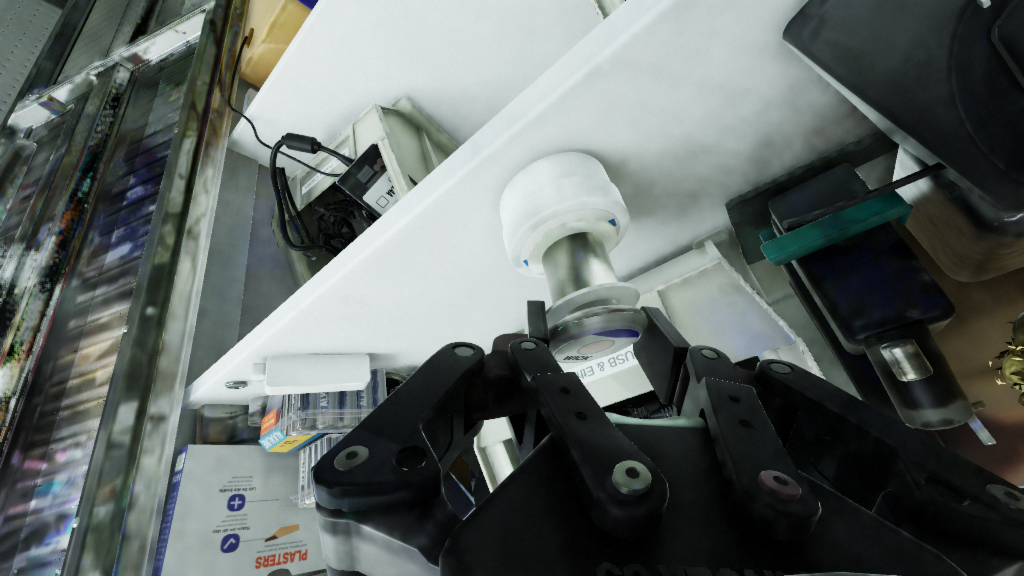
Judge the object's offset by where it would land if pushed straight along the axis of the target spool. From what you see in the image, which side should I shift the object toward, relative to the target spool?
The right
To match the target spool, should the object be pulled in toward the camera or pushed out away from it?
Pushed out
